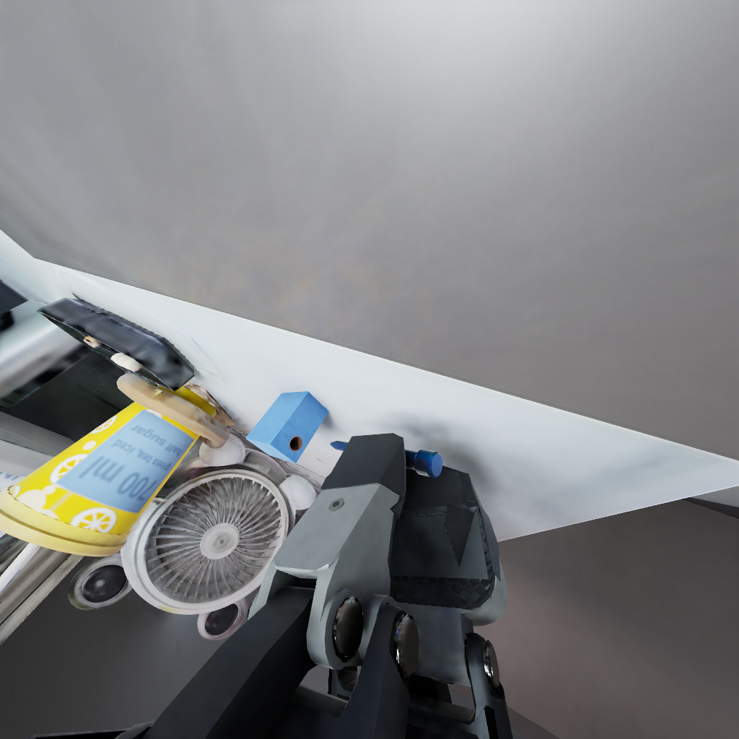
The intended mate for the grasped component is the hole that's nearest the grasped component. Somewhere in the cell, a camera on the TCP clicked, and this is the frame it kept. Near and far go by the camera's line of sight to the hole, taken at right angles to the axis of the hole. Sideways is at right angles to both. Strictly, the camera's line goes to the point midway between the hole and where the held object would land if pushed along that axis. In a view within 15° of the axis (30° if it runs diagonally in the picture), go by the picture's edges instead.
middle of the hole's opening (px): (296, 443)
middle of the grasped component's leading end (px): (331, 443)
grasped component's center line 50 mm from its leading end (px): (421, 461)
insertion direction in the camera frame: [-0.72, 0.10, 0.69]
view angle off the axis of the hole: 31°
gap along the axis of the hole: 29 mm
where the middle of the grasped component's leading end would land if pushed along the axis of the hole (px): (299, 438)
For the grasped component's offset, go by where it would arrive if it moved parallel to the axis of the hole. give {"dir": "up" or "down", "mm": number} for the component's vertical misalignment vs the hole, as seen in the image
{"dir": "up", "mm": 3}
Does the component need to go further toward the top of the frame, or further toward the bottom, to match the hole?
Further toward the bottom
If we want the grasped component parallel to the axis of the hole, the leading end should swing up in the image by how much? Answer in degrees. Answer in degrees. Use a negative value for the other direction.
-1
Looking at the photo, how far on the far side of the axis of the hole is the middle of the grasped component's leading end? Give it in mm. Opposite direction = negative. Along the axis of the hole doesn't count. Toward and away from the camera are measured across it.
2
